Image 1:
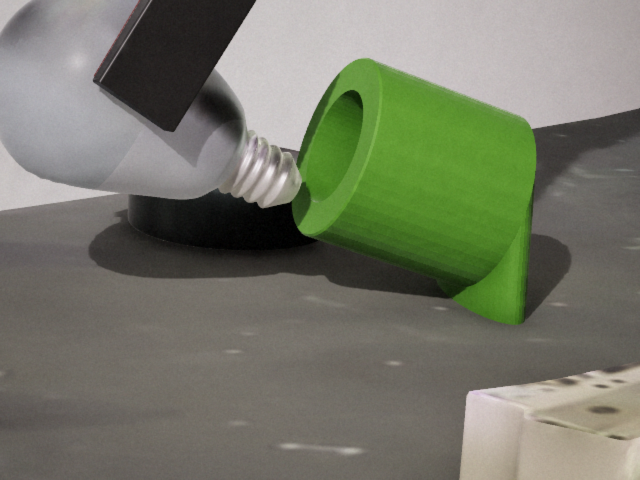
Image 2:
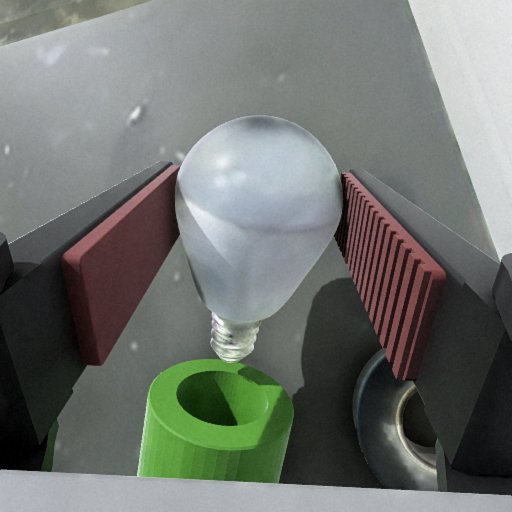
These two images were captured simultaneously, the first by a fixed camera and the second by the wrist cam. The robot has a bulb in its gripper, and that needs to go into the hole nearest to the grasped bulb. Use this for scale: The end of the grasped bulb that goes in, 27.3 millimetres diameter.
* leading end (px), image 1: (297, 191)
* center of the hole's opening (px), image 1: (334, 146)
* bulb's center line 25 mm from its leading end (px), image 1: (216, 149)
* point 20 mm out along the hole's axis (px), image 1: (266, 121)
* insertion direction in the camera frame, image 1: [0.88, 0.30, 0.37]
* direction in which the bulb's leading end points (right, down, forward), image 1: [0.83, 0.42, 0.36]
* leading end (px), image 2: (229, 359)
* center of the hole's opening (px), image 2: (223, 395)
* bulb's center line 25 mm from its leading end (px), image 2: (239, 300)
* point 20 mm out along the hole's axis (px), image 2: (232, 342)
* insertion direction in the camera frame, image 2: [-0.18, 0.96, 0.20]
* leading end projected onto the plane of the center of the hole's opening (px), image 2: (226, 373)
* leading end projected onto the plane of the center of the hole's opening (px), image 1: (317, 198)
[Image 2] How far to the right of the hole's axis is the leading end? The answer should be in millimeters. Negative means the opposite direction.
0.0
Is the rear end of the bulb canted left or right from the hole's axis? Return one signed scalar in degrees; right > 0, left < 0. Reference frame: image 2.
0
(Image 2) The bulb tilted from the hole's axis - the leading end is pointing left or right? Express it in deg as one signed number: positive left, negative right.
0
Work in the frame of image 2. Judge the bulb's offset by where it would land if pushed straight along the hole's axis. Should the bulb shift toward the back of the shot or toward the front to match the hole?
Toward the front
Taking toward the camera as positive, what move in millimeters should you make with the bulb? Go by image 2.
14.5 mm
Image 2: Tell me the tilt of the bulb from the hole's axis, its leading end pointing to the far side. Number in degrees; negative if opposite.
8
